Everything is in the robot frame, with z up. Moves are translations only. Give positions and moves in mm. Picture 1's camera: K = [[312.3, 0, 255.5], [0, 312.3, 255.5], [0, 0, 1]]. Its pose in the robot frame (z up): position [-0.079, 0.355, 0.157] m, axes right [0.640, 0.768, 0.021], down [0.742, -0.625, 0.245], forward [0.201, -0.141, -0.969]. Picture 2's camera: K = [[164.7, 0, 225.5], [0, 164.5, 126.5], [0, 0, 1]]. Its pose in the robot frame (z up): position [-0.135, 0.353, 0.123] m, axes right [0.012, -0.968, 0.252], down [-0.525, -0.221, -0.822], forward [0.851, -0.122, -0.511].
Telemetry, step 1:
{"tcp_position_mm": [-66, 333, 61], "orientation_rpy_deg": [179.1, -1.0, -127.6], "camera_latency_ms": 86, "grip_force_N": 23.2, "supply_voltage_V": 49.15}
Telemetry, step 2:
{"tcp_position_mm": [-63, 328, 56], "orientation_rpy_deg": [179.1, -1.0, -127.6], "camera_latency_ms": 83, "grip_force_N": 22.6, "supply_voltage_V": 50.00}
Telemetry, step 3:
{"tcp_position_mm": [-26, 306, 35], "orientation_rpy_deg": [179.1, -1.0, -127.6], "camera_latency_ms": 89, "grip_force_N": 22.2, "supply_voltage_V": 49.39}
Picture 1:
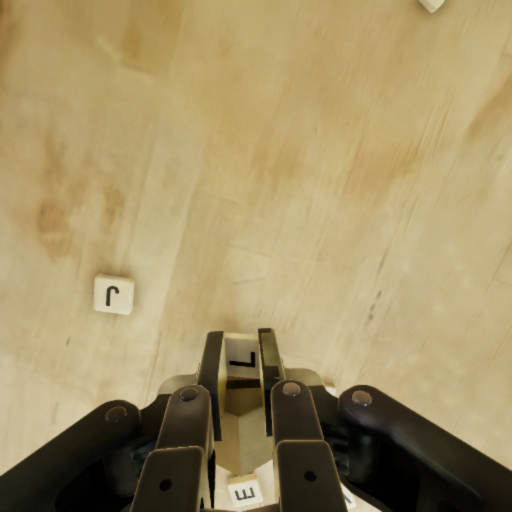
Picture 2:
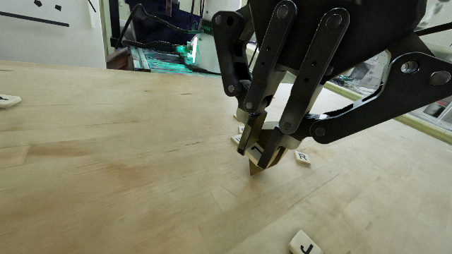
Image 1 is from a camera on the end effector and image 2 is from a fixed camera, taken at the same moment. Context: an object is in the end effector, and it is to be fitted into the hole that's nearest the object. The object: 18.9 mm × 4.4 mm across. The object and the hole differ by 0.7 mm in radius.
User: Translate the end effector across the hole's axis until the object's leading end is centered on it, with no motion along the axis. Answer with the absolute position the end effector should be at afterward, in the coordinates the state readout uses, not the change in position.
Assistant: [-27, 304, 39]
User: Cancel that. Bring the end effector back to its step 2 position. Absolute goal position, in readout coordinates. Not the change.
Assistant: [-63, 328, 56]
